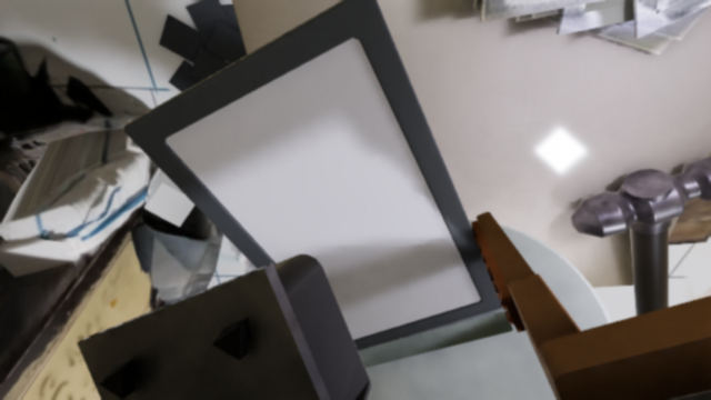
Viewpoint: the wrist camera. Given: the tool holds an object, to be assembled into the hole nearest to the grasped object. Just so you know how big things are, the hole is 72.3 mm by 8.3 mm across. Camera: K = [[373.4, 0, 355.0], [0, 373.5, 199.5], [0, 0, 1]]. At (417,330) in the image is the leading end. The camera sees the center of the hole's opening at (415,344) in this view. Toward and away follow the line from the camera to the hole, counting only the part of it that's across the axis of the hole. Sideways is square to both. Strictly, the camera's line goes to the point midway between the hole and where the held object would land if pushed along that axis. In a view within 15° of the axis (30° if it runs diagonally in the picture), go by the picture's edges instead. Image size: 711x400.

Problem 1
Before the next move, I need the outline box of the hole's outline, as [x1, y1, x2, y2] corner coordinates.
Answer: [333, 310, 513, 376]
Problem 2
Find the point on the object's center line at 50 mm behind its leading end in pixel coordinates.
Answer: (360,247)
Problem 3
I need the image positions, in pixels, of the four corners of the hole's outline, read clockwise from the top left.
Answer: (334,356), (505,310), (513,330), (333,376)
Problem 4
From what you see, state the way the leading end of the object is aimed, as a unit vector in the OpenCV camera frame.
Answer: [0.45, 0.71, 0.54]
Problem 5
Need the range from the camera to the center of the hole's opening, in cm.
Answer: 15.7 cm
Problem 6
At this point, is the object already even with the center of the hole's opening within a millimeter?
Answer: No
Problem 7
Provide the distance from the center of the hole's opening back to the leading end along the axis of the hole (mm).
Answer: 3 mm
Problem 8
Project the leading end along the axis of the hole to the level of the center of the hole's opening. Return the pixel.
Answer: (420,334)
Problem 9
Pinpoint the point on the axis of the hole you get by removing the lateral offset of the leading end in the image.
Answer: (412,340)
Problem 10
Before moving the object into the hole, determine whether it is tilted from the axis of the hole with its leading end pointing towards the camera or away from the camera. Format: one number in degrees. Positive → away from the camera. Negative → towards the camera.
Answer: 0
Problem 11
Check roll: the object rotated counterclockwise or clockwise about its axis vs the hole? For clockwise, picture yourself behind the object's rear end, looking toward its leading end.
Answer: Counterclockwise
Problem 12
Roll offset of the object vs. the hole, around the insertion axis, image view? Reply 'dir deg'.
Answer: ccw 2
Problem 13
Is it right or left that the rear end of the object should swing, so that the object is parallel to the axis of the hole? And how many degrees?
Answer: 0 degrees
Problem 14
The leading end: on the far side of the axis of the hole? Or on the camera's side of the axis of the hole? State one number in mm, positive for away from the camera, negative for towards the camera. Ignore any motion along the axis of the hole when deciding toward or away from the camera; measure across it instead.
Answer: 2
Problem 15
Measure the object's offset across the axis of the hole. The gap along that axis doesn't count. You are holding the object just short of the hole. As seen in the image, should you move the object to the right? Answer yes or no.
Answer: No
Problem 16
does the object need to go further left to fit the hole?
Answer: yes
